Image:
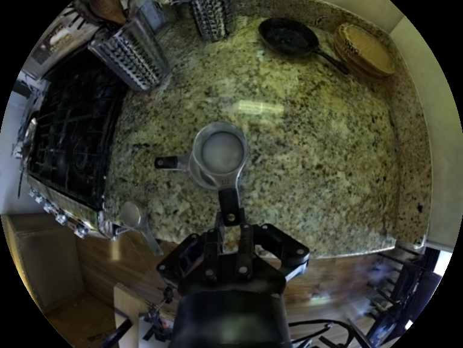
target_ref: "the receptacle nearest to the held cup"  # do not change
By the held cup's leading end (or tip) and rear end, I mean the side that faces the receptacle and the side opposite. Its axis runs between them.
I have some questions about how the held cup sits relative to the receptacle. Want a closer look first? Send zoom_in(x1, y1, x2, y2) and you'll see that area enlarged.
zoom_in(190, 100, 310, 220)
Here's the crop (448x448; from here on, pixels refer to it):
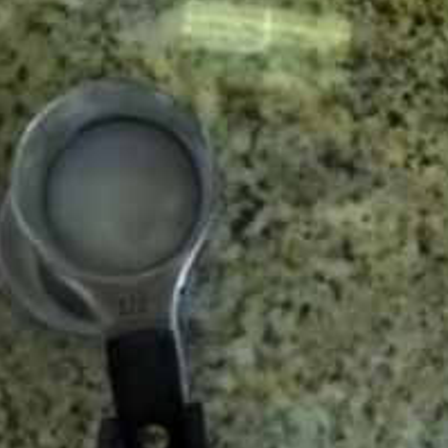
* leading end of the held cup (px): (121, 194)
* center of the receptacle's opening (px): (96, 231)
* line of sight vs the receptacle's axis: 13 degrees
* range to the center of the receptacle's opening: 24.7 cm
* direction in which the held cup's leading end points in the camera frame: [0.04, 0.02, 1.00]
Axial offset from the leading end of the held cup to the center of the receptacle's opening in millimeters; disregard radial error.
Unclear when looking along the axis: probably 0 to 26 mm. A side view would help.
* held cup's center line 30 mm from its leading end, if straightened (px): (111, 176)
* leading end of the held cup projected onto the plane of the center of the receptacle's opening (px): (124, 200)
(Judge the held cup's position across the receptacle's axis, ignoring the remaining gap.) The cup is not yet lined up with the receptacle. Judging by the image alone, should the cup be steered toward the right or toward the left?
Toward the left
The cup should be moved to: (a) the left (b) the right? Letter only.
a
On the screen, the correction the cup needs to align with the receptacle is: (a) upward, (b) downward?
(b) downward
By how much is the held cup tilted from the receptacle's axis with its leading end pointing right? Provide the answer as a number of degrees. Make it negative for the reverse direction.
-2
